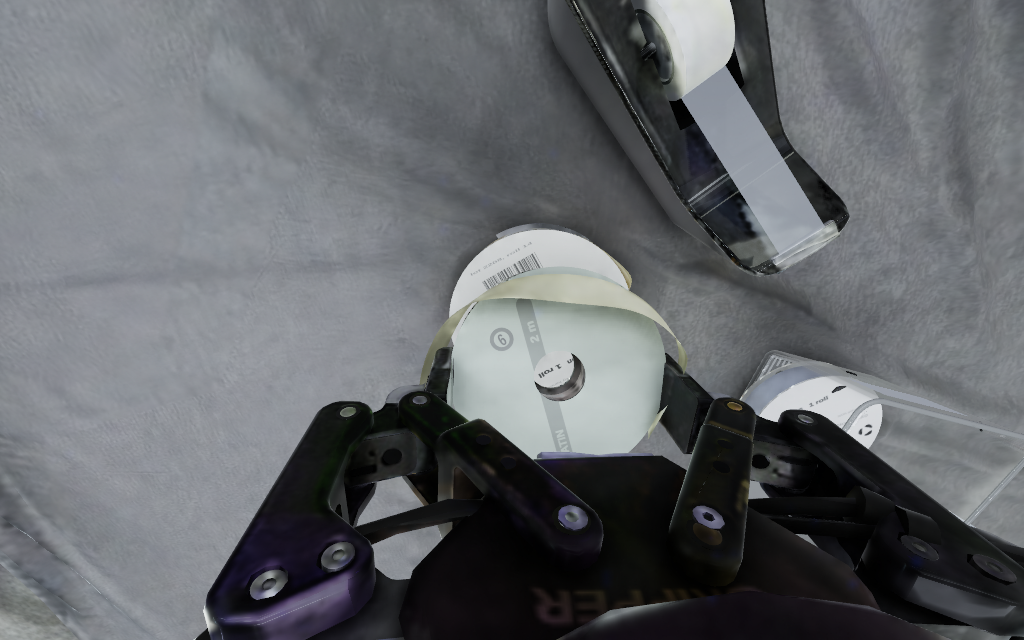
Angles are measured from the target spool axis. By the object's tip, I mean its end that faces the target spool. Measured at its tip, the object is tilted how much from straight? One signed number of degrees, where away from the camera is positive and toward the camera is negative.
+14°
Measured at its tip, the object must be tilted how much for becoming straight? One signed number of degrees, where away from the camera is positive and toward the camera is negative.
-14°
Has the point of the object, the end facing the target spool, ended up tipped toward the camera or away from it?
Away from it
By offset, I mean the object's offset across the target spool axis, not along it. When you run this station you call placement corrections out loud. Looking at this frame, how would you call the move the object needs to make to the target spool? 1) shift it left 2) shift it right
2
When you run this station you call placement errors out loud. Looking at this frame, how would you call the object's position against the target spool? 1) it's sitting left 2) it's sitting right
1
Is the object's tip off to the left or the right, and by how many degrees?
The left, 6°
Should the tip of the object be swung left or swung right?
It should be swung right.
